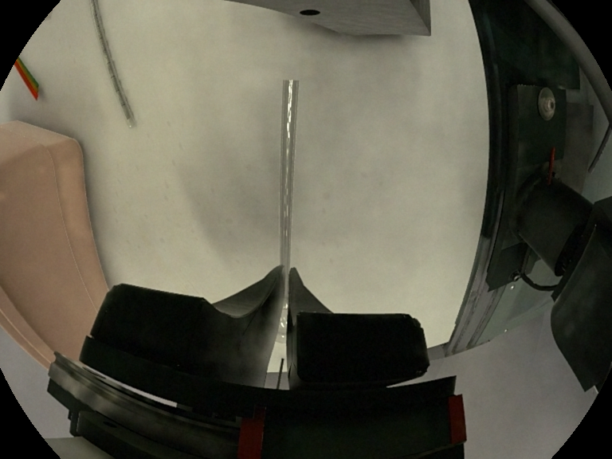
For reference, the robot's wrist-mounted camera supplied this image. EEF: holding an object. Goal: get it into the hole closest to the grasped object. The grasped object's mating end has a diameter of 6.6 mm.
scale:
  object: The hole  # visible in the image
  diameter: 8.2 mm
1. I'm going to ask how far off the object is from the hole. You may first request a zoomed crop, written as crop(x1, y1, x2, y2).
crop(190, 0, 400, 210)
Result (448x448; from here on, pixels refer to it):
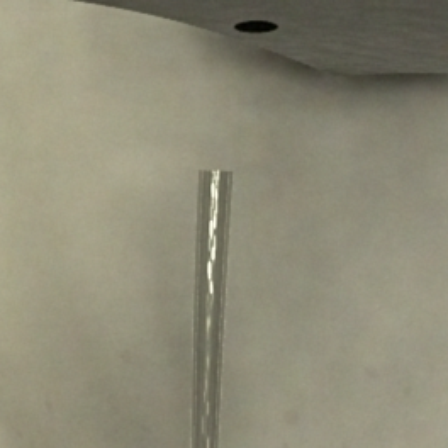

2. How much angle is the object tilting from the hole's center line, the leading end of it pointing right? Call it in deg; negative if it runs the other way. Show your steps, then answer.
Leading end at (215, 170)
50 mm back along its center line: (205, 404)
If it were straight, that would be at (224, 410)
The difference has a component of 19.5 px left
At about 4.57 px/mm, that's 19.5 / 4.57 = 4.3 mm
Its rear end leans asin(4.3 / 50) = 5° that way, so its leading end points right
Answer: 5

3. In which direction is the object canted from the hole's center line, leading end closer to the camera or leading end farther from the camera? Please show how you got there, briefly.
If it were straight, the object would be seen about 87° from end-on
It's seen about 90° from end-on
Its rear end leans 90 - 87 = 3° farther from the camera, so its leading end points closer to the camera
Answer: closer

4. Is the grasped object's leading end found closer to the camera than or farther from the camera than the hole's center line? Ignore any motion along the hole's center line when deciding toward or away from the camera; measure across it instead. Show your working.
Leading end at (215, 170), hole at (255, 26)
Gap along the axis ≈ 30.2 mm
Pushed straight in, it lands at (212, 24)
Its miss has a component of 3.1 px closer to the camera
Scale that way ≈ 1.62 px/mm
Offset = 3.1 / 1.62 = 1.9 mm
Answer: closer

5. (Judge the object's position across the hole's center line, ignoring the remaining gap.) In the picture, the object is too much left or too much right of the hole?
Too much left

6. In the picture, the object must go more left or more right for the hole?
More right
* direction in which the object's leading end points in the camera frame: [0.07, -0.80, -0.60]
